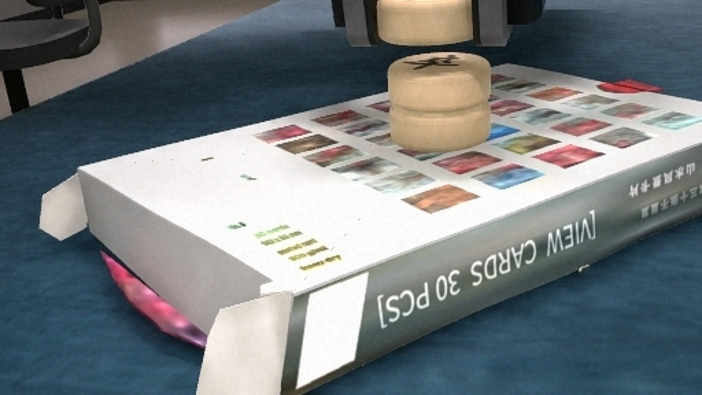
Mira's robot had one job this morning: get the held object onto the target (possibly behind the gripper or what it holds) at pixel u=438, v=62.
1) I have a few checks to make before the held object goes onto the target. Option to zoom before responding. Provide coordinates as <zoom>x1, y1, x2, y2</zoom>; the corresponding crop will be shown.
<zoom>320, 0, 540, 220</zoom>
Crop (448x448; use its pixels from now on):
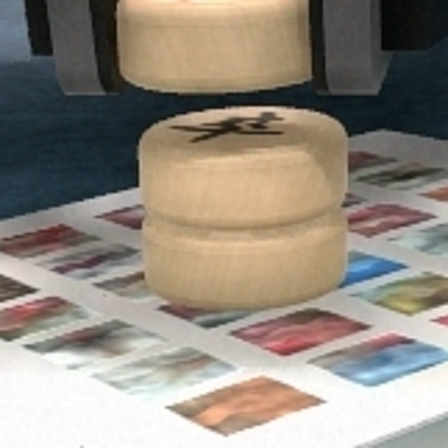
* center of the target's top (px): (241,126)
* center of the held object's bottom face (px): (227,73)
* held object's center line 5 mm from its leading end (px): (225,30)
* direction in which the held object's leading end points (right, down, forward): [0.07, 0.92, 0.38]
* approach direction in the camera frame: [0.07, 0.92, 0.38]
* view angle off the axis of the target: 77°
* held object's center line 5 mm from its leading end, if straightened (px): (225,30)
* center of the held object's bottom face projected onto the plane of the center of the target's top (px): (229,138)
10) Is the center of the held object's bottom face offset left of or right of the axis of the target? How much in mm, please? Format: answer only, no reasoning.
left, 1 mm
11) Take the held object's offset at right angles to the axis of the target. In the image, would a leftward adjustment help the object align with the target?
No
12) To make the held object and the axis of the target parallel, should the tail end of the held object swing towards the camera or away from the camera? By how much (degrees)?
0°
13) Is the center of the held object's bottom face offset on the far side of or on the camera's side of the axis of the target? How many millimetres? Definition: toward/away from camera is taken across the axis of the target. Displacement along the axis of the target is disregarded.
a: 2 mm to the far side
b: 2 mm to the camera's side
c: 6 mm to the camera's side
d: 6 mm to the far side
c
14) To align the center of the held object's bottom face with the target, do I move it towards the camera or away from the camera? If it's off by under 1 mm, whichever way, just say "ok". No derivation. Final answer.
away
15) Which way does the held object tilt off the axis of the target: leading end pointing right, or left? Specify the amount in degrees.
0°
